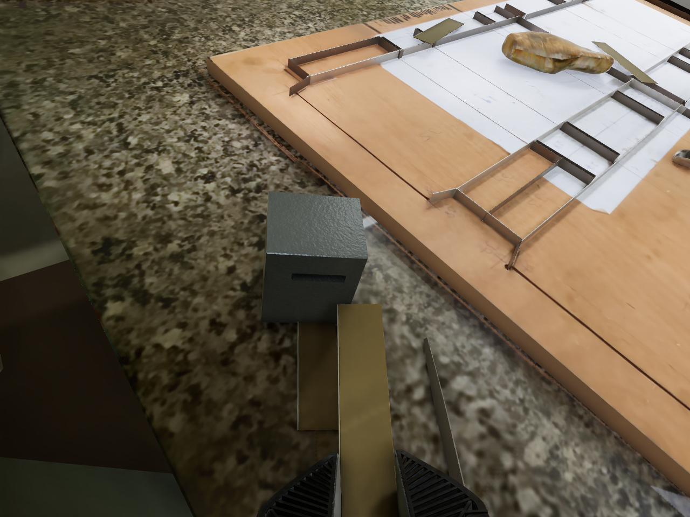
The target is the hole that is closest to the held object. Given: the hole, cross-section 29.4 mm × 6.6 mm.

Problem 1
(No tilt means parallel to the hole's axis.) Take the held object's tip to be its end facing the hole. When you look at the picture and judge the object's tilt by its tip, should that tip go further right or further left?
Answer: The tip should go further left.

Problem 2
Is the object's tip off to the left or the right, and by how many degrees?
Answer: The right, 3.6°

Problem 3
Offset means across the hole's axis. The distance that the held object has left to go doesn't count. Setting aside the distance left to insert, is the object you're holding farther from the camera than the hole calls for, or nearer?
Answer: Farther

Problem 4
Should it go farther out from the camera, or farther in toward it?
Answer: Farther in toward the camera, 9.5 mm.

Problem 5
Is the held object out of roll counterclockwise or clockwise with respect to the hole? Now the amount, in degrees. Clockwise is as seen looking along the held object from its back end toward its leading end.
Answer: 10.8 degrees counterclockwise

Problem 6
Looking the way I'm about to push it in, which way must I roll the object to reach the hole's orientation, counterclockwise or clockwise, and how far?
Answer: Clockwise, 10.8°.

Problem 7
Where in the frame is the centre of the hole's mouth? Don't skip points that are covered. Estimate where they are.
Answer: [318, 278]

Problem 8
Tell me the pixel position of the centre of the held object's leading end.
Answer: [359, 304]

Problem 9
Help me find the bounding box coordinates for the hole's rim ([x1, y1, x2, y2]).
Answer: [291, 273, 345, 282]

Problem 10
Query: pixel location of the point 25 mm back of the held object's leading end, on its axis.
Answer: [361, 346]

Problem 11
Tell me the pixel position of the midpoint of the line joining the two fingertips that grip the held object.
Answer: [368, 483]

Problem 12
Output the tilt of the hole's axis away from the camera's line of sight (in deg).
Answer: 54.6

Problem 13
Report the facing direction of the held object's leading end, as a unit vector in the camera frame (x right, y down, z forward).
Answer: [-0.02, -0.79, 0.61]

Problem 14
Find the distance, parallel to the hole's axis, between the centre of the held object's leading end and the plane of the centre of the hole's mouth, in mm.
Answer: 13.1 mm

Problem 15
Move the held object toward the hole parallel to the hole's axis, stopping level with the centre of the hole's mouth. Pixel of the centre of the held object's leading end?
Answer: [356, 284]

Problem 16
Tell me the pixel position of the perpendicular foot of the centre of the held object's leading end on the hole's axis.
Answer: [319, 298]
